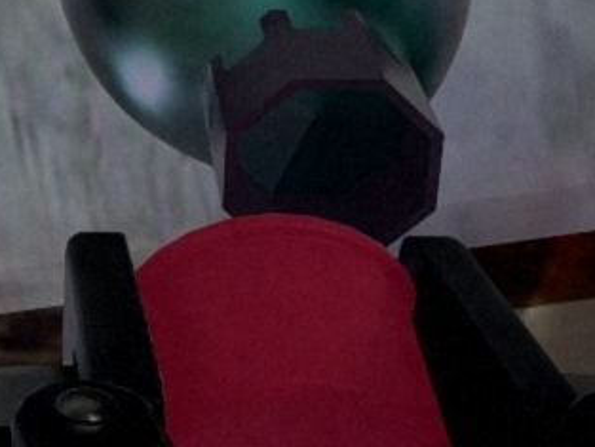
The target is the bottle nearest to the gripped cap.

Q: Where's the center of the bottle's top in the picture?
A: [330, 172]
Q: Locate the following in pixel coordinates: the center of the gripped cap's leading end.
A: [263, 324]
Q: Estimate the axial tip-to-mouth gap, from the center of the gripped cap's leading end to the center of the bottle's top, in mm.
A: 13.7 mm
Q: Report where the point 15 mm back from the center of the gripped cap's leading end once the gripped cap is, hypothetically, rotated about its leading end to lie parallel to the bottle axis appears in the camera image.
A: [286, 421]
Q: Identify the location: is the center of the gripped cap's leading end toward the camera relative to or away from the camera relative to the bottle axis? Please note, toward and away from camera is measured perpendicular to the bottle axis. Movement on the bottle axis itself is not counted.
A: away
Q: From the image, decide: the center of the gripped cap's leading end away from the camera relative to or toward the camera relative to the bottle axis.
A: away
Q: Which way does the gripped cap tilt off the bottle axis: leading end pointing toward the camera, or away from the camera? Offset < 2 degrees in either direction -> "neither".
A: toward
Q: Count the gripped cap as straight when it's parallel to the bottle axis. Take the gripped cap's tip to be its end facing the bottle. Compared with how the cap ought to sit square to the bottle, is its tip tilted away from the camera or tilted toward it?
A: Toward it
